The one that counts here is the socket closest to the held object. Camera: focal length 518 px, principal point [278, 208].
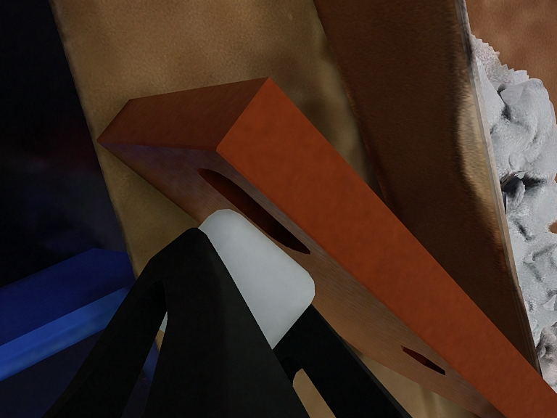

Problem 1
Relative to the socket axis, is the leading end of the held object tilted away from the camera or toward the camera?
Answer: toward
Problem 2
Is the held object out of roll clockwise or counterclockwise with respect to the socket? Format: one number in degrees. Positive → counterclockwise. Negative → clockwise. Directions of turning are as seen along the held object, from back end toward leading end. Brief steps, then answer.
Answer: Across its leading end, its midline runs from [229, 205] to [315, 279]
Matched to the socket, that would run from [234, 208] to [309, 274]
So it's rolled about 17° counterclockwise
Final answer: 17
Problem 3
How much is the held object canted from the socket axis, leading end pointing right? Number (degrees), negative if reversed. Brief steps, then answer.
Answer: Leading end at [273, 243]
10 mm back along its center line: [245, 277]
If it were straight, that would be at [249, 280]
The difference has a component of 4.8 px left
At about 4.48 px/mm, that's 4.8 / 4.48 = 1.1 mm
Its back end leans asin(1.1 / 10) = 6° that way, so its leading end points right
Final answer: 6
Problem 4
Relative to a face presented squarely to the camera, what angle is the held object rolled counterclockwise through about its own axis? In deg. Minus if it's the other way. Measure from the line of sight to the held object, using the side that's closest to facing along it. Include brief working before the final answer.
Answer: Across its leading end, its midline runs from [229, 205] to [315, 279]
Square to the camera, that would run from [229, 205] to [318, 281]
So it's rolled about 16° clockwise
Final answer: -16
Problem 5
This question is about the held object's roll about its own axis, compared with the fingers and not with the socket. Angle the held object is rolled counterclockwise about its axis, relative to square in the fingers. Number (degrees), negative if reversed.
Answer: 16
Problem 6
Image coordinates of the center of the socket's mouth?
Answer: [255, 213]
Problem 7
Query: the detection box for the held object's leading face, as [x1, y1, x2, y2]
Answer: [228, 204, 318, 281]
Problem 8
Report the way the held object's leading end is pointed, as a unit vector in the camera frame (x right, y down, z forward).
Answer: [0.65, -0.76, 0.08]
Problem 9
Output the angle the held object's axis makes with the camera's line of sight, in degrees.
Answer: 89
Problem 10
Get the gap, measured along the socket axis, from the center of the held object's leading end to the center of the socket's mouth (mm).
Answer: 3.3
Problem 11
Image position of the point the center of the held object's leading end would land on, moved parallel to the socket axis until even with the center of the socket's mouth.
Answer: [281, 231]
